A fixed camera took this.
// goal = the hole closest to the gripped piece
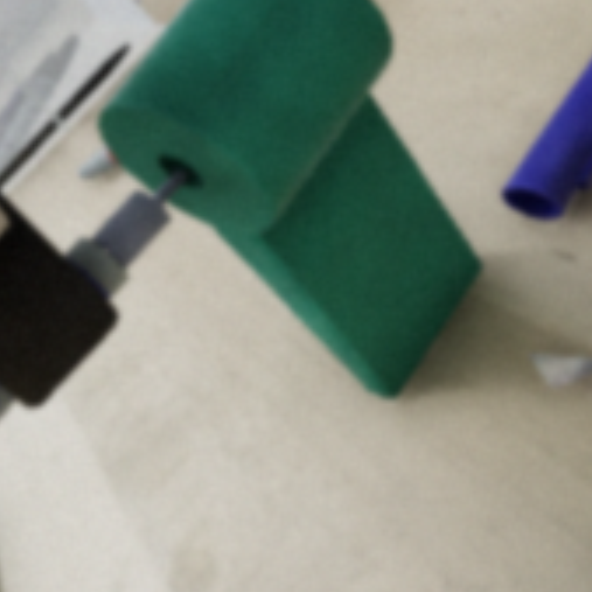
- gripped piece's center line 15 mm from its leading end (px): [127, 233]
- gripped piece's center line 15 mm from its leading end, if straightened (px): [134, 237]
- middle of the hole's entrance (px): [180, 171]
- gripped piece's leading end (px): [184, 171]
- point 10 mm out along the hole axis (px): [147, 215]
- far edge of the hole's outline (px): [174, 179]
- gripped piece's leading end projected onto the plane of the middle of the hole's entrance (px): [184, 171]
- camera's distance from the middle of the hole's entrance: 14.4 cm
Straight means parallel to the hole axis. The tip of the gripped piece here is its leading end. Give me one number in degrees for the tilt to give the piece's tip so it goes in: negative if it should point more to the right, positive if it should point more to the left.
+5°
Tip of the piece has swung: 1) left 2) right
2
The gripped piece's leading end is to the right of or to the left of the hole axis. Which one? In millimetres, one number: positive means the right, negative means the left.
1
